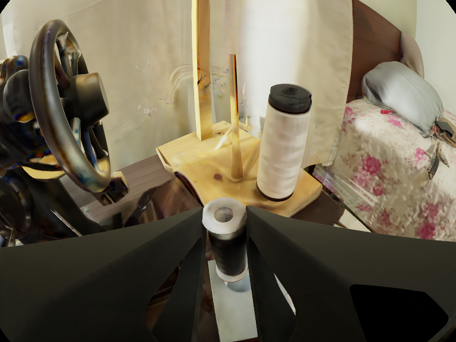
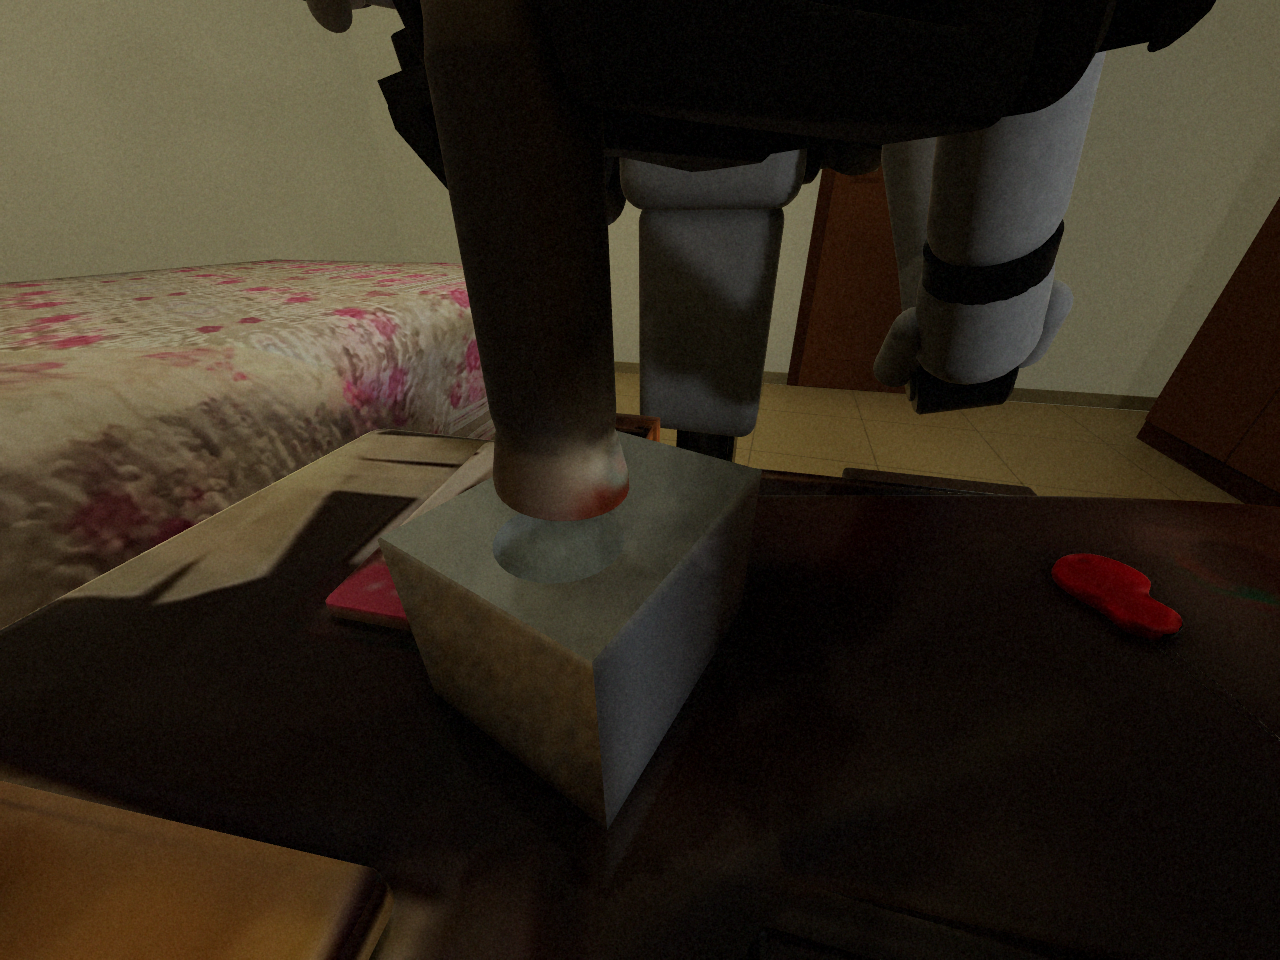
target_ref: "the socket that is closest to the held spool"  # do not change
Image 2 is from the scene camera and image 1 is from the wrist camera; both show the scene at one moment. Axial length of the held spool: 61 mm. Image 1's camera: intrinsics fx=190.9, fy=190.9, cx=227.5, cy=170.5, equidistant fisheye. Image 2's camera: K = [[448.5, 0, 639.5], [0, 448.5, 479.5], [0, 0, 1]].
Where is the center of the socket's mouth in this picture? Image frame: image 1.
(240, 277)
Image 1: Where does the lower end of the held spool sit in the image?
(231, 269)
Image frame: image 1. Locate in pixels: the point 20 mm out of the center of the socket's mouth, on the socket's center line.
(240, 267)
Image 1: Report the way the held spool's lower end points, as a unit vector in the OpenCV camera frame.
[0.08, 0.76, 0.65]
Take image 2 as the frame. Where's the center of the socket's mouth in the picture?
(559, 538)
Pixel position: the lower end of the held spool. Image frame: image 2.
(565, 486)
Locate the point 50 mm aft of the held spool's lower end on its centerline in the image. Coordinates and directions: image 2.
(524, 55)
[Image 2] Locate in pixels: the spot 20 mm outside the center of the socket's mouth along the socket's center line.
(547, 437)
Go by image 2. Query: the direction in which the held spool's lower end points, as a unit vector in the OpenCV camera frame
[0.00, 0.86, 0.50]
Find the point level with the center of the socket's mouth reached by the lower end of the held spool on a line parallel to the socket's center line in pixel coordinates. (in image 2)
(572, 555)
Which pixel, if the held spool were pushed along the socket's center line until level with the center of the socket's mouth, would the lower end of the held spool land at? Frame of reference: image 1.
(233, 275)
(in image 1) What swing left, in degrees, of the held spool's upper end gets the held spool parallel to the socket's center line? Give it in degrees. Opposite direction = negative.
0
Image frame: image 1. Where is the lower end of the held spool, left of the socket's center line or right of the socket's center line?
Left
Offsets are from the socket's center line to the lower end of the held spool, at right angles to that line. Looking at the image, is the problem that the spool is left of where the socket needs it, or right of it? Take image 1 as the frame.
It's left of it.
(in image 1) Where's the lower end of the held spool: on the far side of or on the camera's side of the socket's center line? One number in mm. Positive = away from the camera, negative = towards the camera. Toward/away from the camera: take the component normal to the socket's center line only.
2
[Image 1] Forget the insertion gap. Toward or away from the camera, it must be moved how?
Toward the camera
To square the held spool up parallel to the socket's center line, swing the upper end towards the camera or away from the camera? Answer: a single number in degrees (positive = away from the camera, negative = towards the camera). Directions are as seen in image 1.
0
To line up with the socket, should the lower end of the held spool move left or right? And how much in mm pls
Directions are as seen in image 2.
Left, 2 mm
